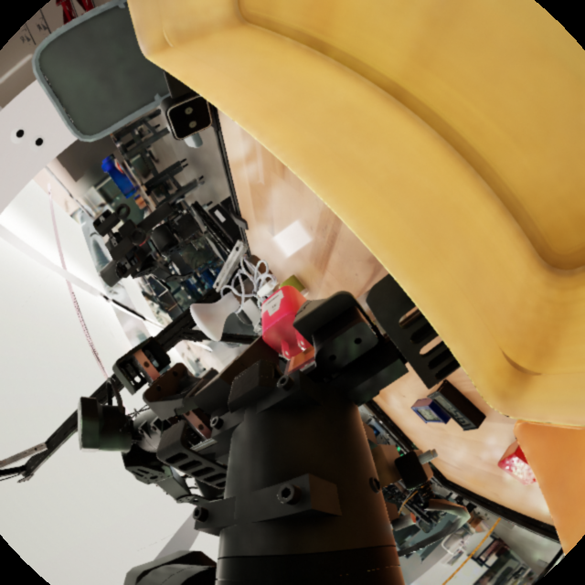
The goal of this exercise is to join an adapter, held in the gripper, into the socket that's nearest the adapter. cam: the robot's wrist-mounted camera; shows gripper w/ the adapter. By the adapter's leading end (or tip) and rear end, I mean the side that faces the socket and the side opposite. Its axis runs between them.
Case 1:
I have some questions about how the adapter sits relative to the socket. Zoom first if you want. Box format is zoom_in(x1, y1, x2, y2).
zoom_in(230, 290, 350, 410)
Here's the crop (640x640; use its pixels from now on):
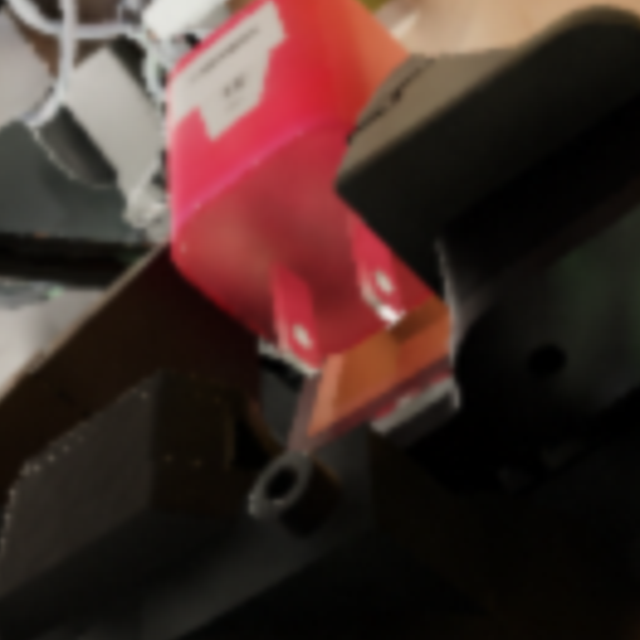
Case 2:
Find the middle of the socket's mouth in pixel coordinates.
(439, 288)
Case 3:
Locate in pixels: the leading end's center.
(386, 229)
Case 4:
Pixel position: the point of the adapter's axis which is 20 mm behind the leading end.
(296, 149)
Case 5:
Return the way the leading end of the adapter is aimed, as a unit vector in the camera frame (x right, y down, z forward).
[0.64, 0.63, 0.45]
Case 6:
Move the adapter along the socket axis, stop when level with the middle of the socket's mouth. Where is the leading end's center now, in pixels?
(429, 283)
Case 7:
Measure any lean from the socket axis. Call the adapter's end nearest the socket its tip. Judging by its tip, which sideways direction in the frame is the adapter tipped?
Right
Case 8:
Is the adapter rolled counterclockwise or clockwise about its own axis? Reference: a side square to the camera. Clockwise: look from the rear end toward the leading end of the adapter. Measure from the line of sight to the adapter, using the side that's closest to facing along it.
Clockwise
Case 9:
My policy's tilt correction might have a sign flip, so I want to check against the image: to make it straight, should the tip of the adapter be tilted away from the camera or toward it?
The tip should be tilted toward the camera.
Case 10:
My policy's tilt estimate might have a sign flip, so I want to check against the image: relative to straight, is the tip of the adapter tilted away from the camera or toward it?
The tip is tilted away from the camera.
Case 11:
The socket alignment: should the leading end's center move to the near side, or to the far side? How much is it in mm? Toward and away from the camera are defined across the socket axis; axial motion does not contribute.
Hard to tell from this view: probably between 10.0 mm to the near side and 0.0 mm. I'd look again from closer, or from another side.
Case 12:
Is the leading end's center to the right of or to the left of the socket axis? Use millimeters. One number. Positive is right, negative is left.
-0.7
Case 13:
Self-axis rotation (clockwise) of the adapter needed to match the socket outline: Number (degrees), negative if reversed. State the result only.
-1
